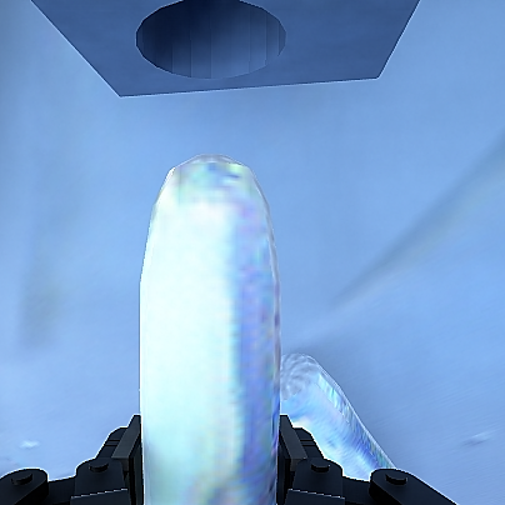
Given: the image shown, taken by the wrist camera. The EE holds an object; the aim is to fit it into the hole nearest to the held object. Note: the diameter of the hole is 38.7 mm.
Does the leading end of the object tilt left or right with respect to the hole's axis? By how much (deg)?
0°
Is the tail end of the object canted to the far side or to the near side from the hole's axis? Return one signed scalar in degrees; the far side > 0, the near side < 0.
-1
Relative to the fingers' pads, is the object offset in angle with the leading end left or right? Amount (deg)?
0°
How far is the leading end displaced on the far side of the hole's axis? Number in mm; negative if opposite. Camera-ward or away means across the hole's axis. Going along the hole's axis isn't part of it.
+6.4
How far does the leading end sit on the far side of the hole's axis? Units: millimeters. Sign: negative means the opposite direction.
+6.4
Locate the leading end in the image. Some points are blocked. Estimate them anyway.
(211, 159)
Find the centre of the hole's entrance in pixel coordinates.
(210, 45)
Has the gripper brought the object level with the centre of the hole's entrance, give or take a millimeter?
no
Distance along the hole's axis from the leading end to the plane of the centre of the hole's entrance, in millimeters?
26.0 mm
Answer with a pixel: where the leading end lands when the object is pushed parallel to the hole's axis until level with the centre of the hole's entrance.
(211, 57)
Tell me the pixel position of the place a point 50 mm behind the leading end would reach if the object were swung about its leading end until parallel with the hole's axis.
(212, 328)
